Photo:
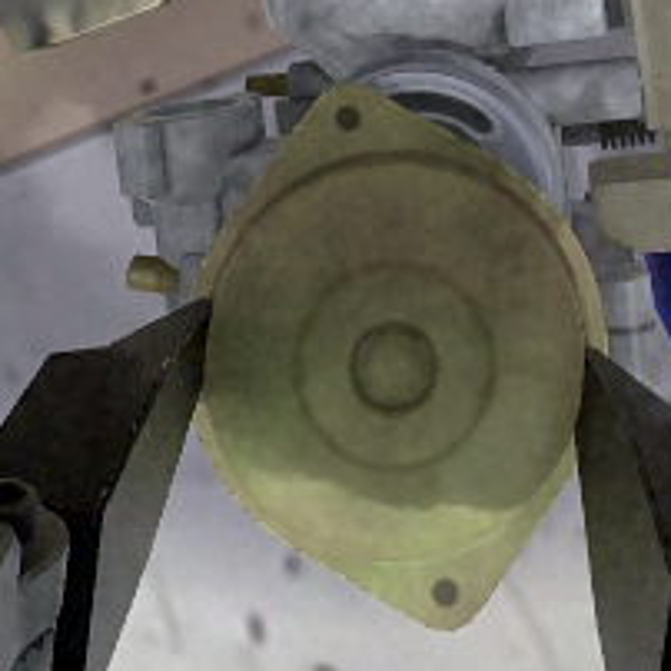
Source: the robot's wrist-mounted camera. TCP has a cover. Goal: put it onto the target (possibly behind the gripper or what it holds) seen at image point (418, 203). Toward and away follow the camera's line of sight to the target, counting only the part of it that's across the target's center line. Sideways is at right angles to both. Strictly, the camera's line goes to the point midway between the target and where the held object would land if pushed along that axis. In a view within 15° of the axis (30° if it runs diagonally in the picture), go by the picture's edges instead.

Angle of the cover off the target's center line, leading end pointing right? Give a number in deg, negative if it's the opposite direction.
-2.8
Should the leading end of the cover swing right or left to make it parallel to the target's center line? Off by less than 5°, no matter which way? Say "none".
none
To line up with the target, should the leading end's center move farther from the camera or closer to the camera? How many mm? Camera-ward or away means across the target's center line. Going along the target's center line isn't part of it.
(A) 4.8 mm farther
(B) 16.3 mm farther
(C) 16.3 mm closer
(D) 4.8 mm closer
C
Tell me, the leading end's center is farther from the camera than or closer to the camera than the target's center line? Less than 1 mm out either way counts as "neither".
Farther
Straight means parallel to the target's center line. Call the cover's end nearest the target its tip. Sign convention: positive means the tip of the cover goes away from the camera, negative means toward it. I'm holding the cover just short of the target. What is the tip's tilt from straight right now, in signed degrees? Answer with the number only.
9.9
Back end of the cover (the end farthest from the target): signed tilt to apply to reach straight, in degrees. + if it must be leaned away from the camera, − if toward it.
9.9°
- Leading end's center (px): [395, 347]
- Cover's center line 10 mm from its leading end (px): [394, 364]
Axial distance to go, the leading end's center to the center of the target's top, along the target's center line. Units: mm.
Can't tell exactly from nearly end-on: probably 0 to 8 mm. A side view would settle it.
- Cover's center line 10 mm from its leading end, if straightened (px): [384, 376]
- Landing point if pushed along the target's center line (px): [400, 334]
